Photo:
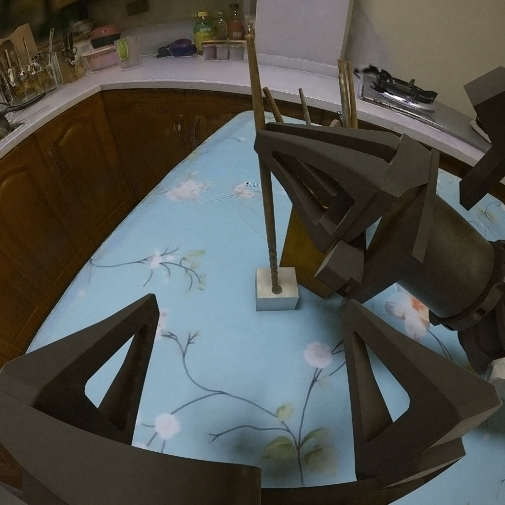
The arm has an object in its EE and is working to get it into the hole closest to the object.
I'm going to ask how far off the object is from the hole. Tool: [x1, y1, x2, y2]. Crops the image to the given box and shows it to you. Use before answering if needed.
[210, 230, 310, 330]
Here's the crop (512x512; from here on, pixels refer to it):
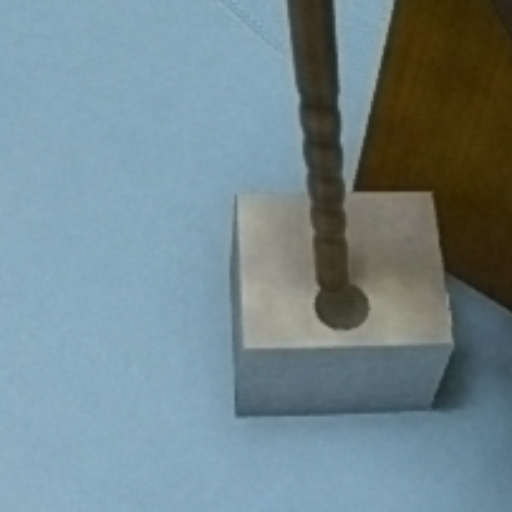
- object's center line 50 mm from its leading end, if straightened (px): (359, 145)
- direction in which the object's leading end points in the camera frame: [0.11, 0.61, 0.78]
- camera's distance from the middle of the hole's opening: 29.0 cm
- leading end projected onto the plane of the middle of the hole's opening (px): (332, 282)

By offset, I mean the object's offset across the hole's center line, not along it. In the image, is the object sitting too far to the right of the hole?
No

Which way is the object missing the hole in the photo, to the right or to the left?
It's missing it to the left.
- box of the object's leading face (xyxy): [315, 264, 351, 294]
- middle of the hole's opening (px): (341, 306)

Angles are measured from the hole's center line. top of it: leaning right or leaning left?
left

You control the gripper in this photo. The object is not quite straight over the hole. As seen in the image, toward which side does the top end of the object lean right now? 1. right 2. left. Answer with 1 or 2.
2

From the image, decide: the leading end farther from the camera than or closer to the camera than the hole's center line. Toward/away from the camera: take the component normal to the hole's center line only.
farther

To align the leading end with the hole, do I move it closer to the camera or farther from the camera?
closer
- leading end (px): (333, 279)
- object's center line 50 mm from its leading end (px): (322, 143)
